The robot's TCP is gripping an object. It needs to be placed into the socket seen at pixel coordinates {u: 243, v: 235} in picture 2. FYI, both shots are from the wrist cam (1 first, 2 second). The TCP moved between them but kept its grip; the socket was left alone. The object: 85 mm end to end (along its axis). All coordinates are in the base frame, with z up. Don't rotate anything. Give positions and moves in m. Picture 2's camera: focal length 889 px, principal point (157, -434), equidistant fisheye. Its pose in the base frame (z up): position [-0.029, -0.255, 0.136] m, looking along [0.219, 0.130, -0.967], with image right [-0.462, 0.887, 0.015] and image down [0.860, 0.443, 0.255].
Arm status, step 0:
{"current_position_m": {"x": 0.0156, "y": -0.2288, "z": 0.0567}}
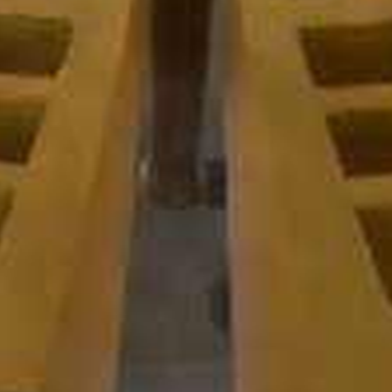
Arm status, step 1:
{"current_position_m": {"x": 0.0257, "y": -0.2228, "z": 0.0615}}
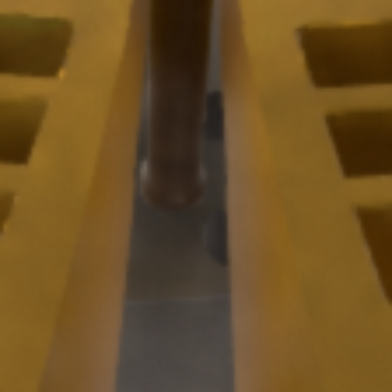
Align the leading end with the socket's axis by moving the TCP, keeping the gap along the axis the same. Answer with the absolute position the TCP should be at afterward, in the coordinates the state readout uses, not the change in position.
{"x": 0.0213, "y": -0.2152, "z": 0.0660}

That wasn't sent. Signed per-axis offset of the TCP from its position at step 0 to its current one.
{"x": 0.0101, "y": 0.0060, "z": 0.0048}

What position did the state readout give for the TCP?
{"x": 0.0257, "y": -0.2228, "z": 0.0615}
